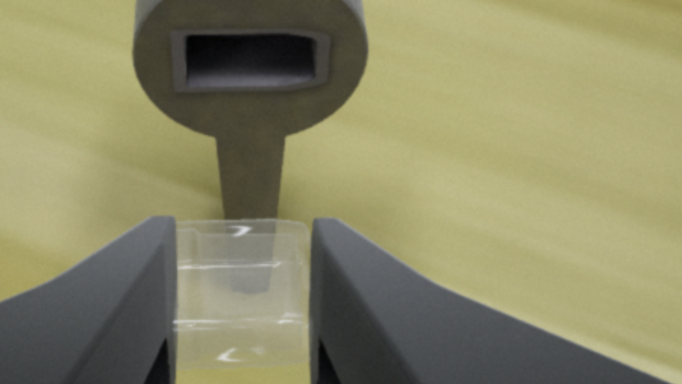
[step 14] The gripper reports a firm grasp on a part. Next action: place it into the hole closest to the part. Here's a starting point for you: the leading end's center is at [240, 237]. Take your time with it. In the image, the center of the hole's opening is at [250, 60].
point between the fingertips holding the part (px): [243, 269]
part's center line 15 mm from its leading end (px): [241, 338]
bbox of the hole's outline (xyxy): [183, 33, 317, 87]
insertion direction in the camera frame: [-0.03, -0.73, 0.69]
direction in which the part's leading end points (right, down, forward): [-0.01, -0.67, 0.74]
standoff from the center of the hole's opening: 31.2 mm
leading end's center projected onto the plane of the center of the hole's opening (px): [236, 57]
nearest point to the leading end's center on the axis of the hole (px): [257, 240]
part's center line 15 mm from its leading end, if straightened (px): [243, 345]
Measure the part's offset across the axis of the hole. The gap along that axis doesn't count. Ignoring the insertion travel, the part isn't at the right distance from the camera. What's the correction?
Move it farther from the camera.
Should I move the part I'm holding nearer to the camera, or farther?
I should move it farther.
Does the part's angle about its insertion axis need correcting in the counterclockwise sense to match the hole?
No.
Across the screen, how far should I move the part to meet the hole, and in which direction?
1.9 mm to the right
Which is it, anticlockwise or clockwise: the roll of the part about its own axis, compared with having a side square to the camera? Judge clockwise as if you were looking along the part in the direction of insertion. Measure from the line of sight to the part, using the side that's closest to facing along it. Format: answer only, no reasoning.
anticlockwise
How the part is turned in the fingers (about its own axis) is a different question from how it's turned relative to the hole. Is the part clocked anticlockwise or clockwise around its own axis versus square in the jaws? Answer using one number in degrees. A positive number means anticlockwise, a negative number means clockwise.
2
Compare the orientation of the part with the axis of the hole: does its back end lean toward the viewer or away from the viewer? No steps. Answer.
toward
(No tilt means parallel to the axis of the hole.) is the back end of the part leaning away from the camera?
no
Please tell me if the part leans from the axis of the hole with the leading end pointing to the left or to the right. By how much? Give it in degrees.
right, 1°
